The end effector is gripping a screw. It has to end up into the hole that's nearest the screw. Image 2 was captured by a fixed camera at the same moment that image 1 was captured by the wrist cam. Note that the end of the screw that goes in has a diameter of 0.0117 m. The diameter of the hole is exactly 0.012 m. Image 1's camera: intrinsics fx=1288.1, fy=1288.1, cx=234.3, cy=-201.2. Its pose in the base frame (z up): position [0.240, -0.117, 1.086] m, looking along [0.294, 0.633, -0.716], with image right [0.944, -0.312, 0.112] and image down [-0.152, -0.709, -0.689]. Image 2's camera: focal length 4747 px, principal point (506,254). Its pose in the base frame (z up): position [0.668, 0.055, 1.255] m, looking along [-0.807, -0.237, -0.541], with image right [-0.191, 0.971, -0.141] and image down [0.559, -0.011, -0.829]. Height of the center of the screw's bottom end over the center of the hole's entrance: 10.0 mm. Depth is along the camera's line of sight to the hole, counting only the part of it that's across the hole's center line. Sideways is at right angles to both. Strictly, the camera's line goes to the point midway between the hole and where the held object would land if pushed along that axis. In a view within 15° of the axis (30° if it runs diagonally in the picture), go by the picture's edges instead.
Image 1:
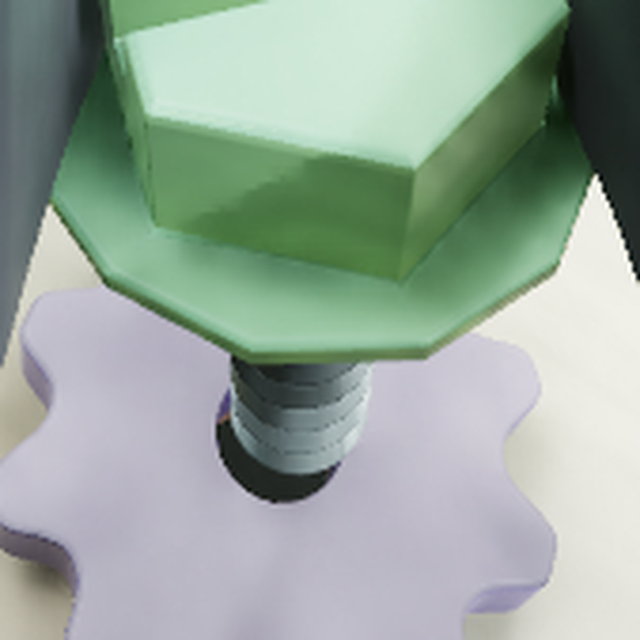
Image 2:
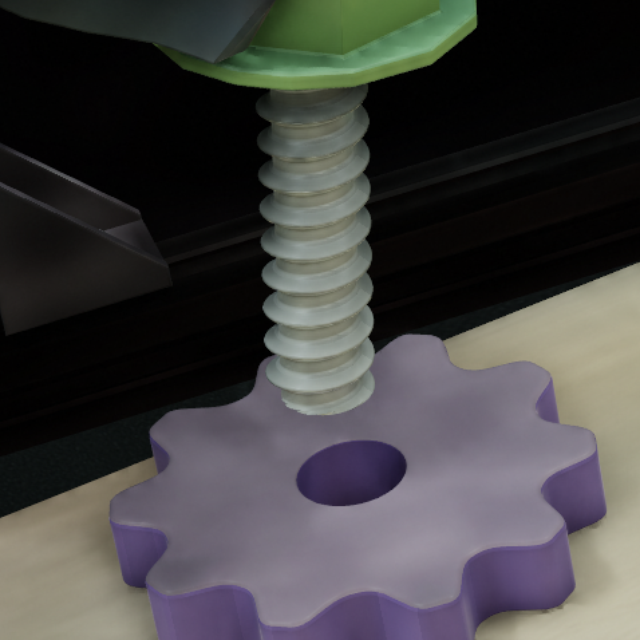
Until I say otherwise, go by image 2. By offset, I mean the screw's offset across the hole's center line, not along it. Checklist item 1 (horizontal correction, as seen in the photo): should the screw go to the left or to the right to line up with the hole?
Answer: Right
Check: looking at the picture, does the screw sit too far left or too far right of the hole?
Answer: Too far left
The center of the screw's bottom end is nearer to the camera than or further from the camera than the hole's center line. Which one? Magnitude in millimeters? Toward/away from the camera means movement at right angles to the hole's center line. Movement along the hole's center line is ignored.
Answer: further, 1 mm
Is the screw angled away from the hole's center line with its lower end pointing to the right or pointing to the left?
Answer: left
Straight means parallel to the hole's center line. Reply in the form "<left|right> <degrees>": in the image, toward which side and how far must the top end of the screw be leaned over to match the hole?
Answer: left 8
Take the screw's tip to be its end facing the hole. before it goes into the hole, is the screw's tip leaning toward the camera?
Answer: yes
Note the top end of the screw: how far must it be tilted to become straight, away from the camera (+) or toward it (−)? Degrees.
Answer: -2°
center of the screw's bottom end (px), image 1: (292,411)
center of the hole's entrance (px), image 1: (280,431)
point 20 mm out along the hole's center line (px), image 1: (313,349)
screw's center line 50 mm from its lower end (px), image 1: (309,50)
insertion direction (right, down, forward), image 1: [-0.11, 0.69, 0.72]
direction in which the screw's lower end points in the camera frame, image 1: [0.01, 0.75, 0.66]
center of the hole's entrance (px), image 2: (351,471)
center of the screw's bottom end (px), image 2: (325,391)
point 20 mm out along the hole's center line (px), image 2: (321,320)
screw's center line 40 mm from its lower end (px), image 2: (315,60)
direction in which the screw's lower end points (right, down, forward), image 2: [0.01, 0.87, 0.49]
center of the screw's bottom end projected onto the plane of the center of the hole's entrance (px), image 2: (340,467)
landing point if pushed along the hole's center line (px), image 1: (276,449)
